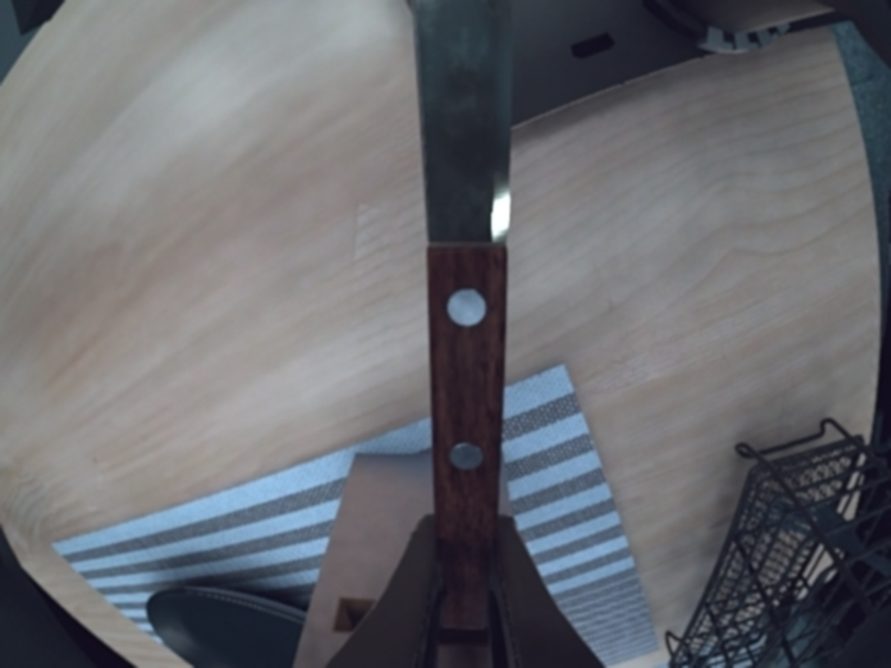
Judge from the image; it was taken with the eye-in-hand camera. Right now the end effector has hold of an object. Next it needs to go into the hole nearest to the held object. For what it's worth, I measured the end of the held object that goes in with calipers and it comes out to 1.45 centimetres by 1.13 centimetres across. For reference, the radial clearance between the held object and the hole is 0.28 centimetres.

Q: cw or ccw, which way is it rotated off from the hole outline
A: cw
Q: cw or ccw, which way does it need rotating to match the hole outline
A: ccw
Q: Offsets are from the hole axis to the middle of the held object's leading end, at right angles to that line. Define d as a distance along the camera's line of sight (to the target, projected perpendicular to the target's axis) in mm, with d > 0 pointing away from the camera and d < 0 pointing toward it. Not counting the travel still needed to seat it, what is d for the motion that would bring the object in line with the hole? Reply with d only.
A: 2.7
